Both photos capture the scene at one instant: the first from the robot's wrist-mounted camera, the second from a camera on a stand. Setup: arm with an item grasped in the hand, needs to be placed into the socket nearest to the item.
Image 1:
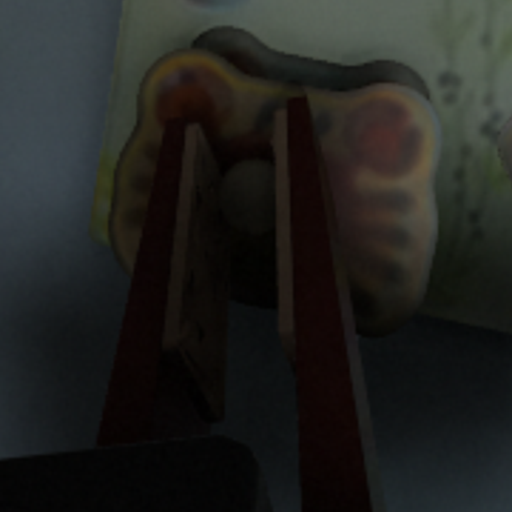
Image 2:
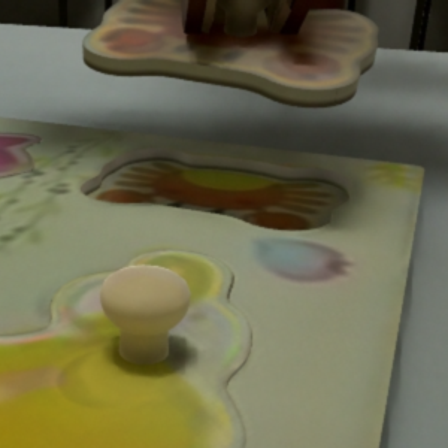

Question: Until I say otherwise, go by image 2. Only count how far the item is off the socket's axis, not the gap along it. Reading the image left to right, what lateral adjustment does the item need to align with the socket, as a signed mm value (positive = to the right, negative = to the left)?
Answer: -1 mm
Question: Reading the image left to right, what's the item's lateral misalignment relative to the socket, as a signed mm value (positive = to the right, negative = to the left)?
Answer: +1 mm
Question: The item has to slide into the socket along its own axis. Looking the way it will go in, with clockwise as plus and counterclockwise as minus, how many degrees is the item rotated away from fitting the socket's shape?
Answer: -3°
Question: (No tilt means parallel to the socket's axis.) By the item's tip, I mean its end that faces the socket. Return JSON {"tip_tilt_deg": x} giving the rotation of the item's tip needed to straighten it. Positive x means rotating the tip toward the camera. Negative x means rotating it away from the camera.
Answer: {"tip_tilt_deg": 14}
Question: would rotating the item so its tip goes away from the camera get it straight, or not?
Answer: no
